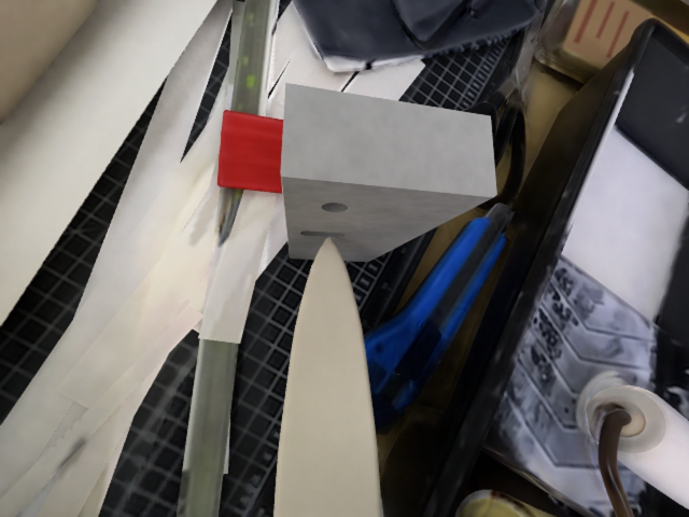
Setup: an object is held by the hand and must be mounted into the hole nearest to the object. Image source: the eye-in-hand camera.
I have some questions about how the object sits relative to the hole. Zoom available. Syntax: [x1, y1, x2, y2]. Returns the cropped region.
[230, 190, 420, 380]
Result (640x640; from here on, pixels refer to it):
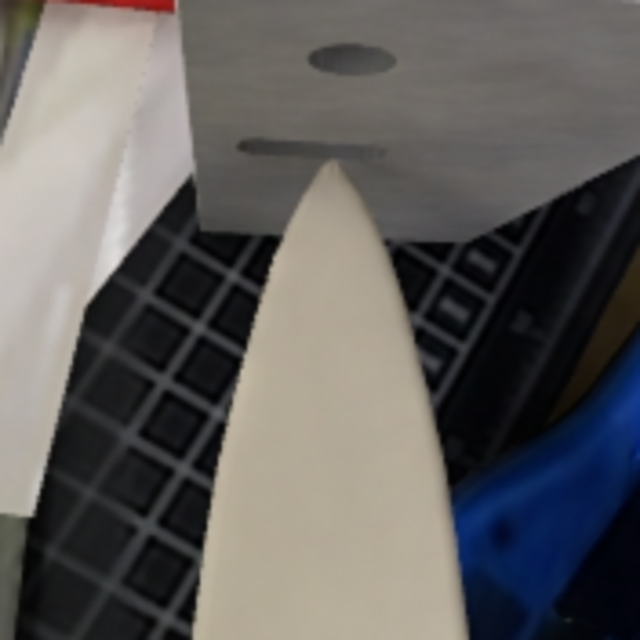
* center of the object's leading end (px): (333, 162)
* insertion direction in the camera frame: [0.02, -0.99, 0.16]
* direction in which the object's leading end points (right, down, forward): [-0.02, -0.92, 0.38]
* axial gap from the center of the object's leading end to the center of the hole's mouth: 2 mm
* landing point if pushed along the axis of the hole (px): (333, 147)
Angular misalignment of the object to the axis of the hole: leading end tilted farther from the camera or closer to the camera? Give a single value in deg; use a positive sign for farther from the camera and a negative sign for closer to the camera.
13
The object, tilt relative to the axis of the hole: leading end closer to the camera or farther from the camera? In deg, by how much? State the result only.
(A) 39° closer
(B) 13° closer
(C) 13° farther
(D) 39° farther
C
